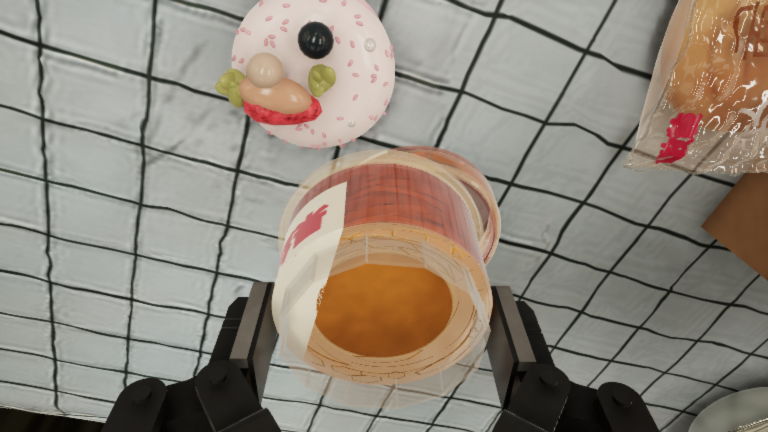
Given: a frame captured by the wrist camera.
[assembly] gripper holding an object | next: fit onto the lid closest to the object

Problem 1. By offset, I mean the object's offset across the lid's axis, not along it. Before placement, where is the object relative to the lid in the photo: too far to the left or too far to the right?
It's too far to the left.
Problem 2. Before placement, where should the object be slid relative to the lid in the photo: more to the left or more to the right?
It should be slid more to the right.
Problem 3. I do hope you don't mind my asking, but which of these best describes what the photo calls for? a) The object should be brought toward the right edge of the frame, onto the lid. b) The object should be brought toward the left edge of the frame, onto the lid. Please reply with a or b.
a
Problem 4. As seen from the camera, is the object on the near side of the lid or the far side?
near
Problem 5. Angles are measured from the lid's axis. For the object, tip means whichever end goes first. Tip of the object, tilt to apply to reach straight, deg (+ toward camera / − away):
3°
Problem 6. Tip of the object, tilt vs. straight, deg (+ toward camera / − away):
-3°
